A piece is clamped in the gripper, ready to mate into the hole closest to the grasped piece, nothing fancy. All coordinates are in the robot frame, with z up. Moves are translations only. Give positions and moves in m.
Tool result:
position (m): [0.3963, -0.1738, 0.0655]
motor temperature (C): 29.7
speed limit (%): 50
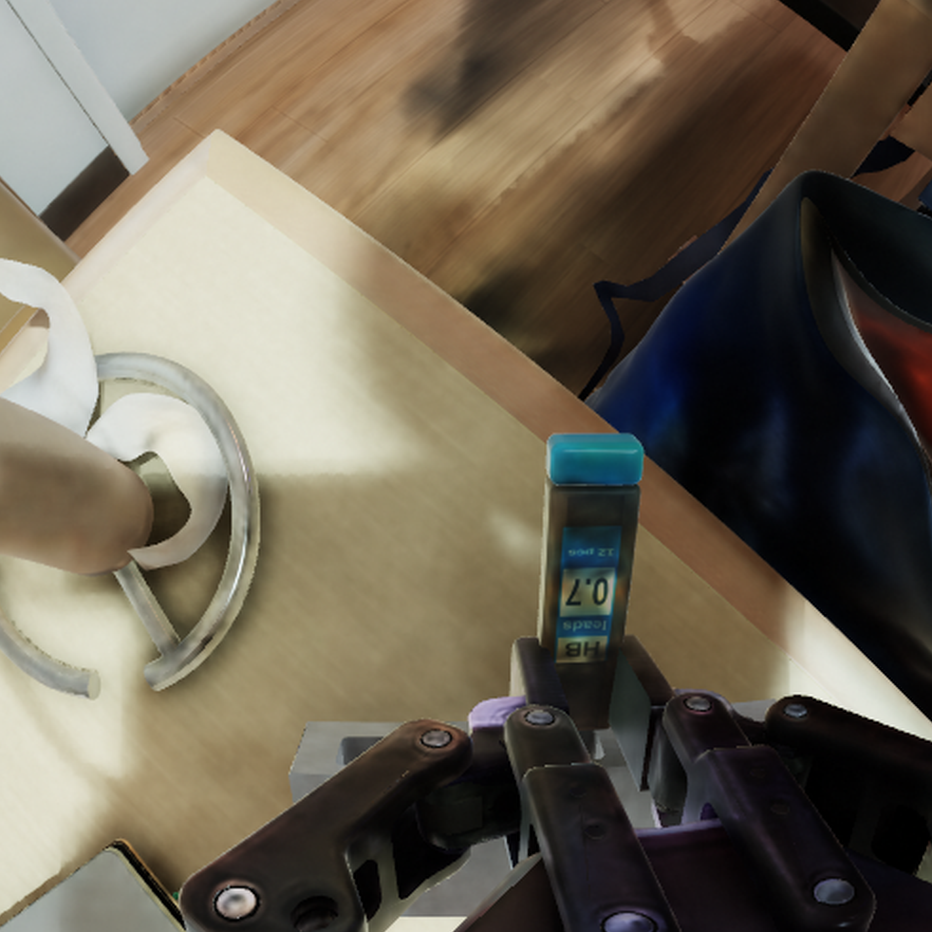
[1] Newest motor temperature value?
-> 29.7 C

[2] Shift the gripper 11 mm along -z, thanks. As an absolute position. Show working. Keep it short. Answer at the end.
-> Now at [0.3963, -0.1738, 0.0655]
Move by [0.0000, 0.0000, -0.0110]
x: 0.3963 + 0.0000 = 0.3963
y: -0.1738 + 0.0000 = -0.1738
z: 0.0655 - 0.0110 = 0.0545
Answer: [0.3963, -0.1738, 0.0545]
